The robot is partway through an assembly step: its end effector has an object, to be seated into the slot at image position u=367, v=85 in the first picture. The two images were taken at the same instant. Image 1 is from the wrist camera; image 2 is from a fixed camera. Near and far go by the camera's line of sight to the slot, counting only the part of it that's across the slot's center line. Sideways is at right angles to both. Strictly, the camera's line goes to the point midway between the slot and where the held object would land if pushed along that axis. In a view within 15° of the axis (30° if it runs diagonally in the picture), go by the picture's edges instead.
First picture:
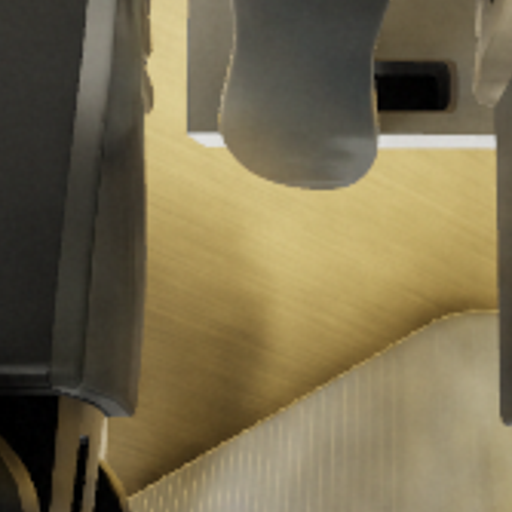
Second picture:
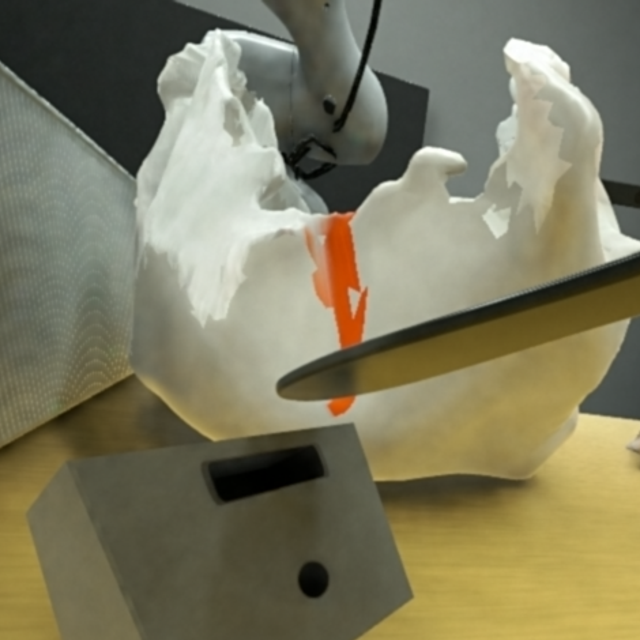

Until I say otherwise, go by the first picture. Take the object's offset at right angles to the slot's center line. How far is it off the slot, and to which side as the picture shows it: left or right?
10 mm to the left
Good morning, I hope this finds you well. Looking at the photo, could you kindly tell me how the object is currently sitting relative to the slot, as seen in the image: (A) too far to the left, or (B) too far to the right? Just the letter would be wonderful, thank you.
A
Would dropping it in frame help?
No
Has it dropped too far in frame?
Yes
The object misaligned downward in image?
Yes
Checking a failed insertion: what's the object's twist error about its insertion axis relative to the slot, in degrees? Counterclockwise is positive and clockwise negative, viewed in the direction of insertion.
-9°
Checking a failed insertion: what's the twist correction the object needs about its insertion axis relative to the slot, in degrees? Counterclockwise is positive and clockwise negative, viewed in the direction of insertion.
9°
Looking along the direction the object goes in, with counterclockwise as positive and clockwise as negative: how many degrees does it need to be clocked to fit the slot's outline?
9°
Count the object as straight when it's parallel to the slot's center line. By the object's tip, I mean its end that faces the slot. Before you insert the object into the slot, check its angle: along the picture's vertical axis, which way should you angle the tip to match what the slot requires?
Up
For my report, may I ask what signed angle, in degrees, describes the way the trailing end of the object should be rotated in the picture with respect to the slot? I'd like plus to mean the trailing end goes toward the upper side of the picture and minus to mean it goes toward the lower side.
-11°
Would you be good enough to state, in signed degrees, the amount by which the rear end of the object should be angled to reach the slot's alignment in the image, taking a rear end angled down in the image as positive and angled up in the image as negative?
+11°
